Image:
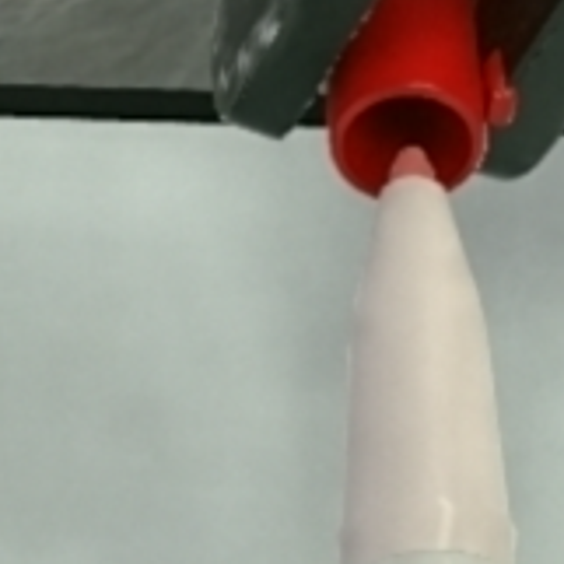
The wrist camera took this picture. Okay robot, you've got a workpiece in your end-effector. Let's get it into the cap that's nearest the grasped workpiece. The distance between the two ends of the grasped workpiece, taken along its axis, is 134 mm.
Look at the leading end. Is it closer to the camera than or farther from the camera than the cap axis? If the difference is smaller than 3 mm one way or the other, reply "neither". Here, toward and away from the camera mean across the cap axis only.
neither
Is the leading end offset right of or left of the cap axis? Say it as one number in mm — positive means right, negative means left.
0.3
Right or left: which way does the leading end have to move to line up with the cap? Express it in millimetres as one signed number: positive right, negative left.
-0.3
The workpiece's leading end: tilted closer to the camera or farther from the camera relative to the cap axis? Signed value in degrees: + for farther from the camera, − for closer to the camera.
-4
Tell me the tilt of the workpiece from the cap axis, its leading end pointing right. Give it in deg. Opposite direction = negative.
1
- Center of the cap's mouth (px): (407, 146)
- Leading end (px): (411, 152)
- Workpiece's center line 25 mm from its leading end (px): (424, 472)
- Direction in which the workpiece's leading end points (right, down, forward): [-0.07, -0.69, 0.72]
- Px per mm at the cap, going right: 15.0
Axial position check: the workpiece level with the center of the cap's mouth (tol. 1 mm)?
Yes
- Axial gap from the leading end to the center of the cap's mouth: 0.4 mm
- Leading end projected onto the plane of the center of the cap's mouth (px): (411, 148)
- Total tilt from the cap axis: 4 degrees
